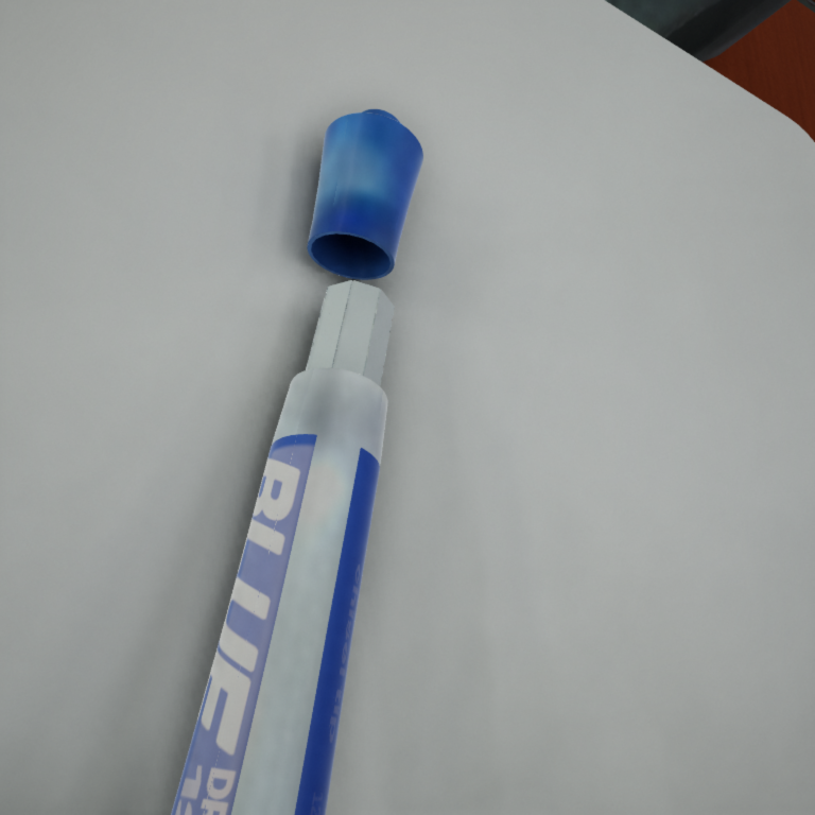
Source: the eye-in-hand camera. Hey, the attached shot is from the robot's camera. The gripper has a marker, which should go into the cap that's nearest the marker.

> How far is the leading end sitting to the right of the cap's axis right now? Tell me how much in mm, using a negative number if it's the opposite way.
+3.1

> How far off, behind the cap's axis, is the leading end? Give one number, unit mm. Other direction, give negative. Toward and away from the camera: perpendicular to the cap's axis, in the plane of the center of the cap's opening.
+1.5

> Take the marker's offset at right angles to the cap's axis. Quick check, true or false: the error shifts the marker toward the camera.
False

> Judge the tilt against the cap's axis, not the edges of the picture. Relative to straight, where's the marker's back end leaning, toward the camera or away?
It's leaning toward the camera.

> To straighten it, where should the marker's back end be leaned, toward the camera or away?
It should be leaned away from the camera.

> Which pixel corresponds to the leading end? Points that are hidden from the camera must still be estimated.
(358, 305)

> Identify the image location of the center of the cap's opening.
(350, 257)

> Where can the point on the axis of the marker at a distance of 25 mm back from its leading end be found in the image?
(331, 428)

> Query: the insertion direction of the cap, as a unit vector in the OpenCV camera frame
[0.16, -0.94, 0.30]

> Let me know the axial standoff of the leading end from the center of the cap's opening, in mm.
8.1

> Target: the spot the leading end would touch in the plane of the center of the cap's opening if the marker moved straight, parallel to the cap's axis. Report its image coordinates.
(366, 265)

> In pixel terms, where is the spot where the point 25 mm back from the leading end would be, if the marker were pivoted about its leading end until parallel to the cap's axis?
(330, 440)
